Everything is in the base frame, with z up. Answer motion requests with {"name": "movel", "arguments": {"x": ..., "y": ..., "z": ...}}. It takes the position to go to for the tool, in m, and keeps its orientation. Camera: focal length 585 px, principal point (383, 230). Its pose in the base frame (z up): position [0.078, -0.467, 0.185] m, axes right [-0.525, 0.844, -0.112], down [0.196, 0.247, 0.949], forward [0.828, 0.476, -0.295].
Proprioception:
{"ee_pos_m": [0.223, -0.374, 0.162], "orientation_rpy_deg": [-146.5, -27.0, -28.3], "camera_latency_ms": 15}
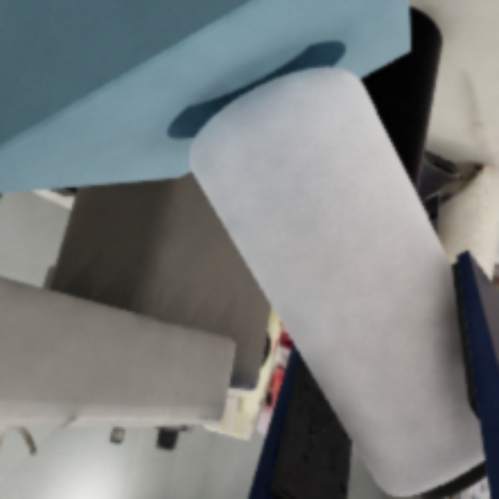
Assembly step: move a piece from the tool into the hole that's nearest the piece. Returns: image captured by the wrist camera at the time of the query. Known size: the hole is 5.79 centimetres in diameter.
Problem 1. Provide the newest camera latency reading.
15 ms
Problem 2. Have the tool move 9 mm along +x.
{"name": "movel", "arguments": {"x": 0.232, "y": -0.374, "z": 0.162}}
